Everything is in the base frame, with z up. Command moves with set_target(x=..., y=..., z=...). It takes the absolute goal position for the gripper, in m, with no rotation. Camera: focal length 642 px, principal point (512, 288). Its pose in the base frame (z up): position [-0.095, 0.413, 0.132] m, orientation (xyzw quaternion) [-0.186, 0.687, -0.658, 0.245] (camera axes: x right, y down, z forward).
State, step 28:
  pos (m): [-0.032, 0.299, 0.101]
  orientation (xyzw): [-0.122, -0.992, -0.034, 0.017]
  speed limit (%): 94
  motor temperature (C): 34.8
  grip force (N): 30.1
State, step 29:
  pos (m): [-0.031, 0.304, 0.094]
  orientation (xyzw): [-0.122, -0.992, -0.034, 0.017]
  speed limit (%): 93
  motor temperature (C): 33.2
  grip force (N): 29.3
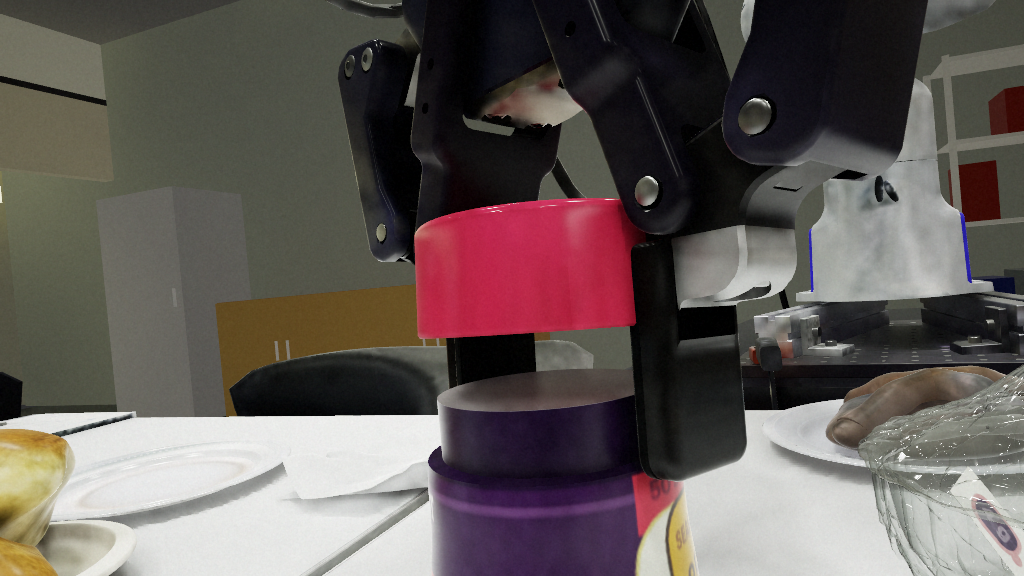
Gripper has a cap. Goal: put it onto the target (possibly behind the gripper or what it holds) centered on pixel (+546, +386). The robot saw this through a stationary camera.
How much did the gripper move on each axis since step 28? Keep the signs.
[0.001, 0.005, -0.007]

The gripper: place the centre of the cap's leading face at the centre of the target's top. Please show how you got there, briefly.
Now at [-0.031, 0.304, 0.094]
Move by [0.002, 0.001, -0.011]
x: -0.031 + 0.002 = -0.029
y: 0.304 + 0.001 = 0.305
z: 0.094 - 0.011 = 0.083
=> set_target(x=-0.029, y=0.305, z=0.083)

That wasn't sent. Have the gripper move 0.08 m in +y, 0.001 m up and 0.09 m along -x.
set_target(x=-0.121, y=0.384, z=0.095)
